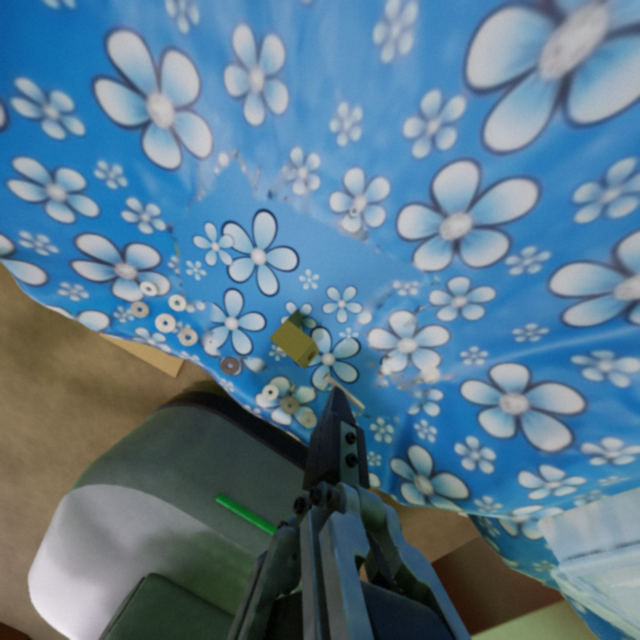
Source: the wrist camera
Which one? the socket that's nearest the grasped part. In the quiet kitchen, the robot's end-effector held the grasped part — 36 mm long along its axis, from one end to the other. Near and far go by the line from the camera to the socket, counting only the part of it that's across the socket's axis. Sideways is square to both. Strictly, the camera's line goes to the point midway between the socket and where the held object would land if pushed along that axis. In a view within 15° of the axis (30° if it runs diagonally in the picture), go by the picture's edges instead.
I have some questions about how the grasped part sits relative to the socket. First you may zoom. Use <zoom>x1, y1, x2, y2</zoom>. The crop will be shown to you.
<zoom>280, 310, 380, 410</zoom>
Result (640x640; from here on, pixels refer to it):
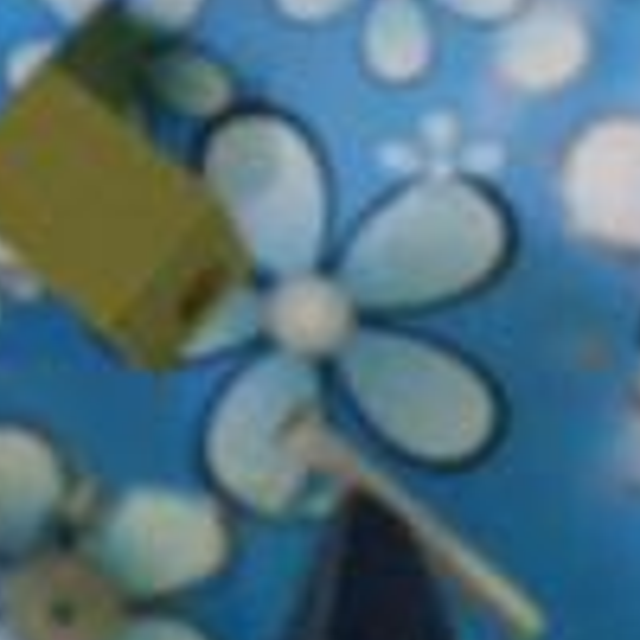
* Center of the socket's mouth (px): [203, 292]

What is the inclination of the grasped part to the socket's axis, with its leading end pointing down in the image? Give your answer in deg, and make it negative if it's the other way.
-1

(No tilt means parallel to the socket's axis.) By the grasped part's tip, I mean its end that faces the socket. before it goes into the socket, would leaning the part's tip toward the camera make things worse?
yes
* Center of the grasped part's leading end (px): [287, 417]
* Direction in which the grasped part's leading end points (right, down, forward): [-0.77, -0.62, 0.16]
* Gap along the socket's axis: 1.5 cm

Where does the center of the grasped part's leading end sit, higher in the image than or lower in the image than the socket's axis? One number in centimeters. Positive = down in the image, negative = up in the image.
+0.5

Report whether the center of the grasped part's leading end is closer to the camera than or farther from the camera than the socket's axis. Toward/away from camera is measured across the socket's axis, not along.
Farther

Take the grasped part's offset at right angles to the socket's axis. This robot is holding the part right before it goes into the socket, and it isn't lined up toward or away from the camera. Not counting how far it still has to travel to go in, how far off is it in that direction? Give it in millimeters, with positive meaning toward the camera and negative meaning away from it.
-8 mm
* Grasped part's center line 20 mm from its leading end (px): [423, 535]
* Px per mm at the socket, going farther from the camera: 3.0
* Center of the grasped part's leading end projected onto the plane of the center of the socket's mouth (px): [195, 339]
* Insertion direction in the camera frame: [-0.74, -0.52, 0.42]
